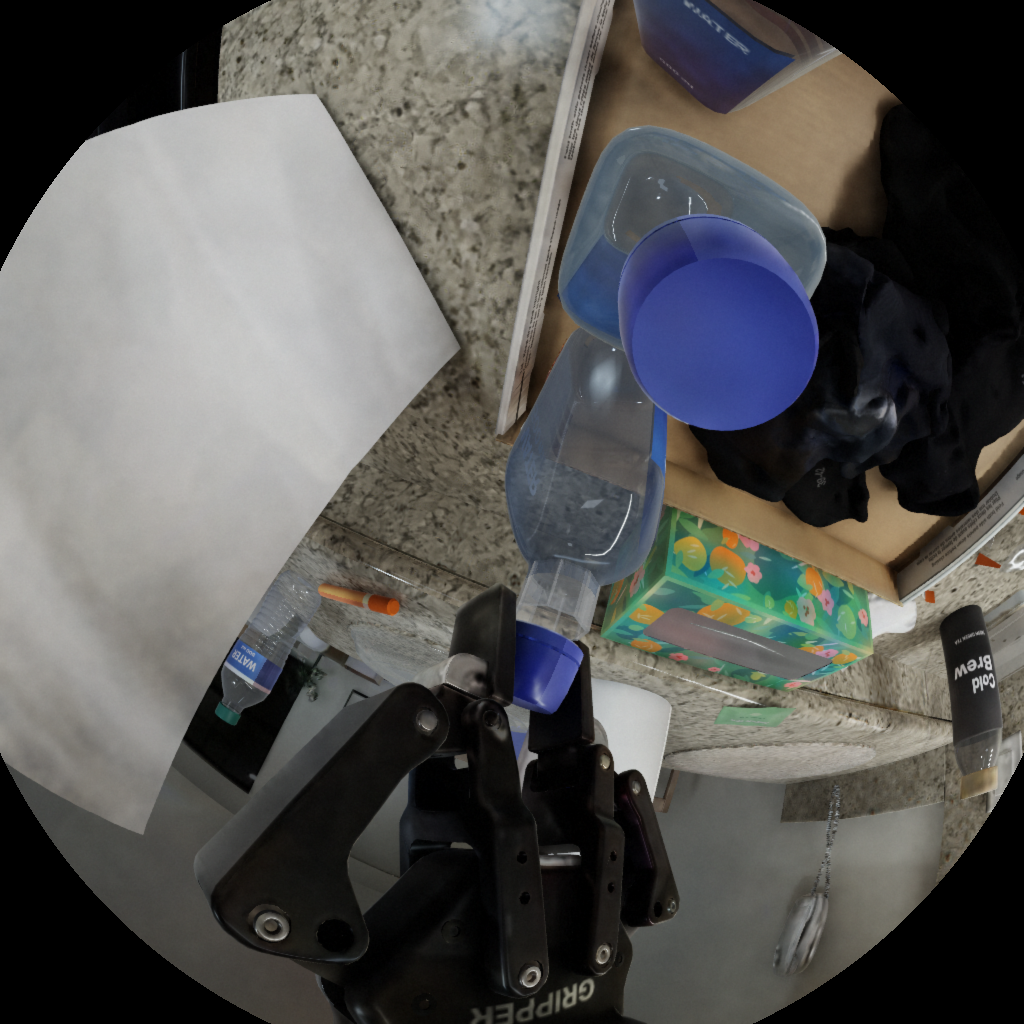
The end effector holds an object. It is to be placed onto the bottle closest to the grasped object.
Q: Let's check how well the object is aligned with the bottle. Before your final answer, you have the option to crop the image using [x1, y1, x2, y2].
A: [460, 530, 630, 700]
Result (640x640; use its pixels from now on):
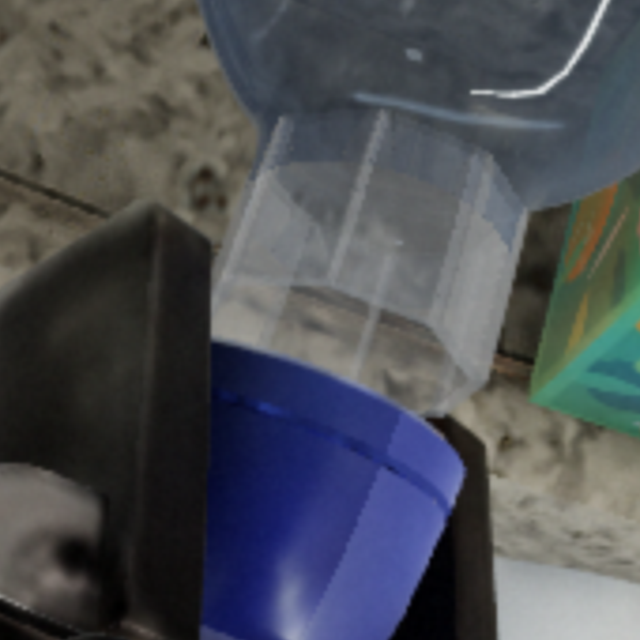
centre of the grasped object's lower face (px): (290, 408)
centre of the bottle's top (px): (337, 351)
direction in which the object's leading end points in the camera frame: [0.37, -0.78, 0.52]
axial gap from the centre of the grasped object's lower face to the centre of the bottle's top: 5.8 mm
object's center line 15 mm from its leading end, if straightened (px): (234, 567)
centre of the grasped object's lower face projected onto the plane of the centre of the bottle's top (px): (310, 350)
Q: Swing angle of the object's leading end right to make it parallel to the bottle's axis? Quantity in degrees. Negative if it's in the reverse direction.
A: -2
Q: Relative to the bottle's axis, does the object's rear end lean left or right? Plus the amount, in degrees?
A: 2° left
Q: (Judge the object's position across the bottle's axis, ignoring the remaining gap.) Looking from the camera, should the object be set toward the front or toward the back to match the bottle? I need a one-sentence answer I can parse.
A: It should be set toward the front.
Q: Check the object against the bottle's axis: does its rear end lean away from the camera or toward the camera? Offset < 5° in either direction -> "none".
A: away
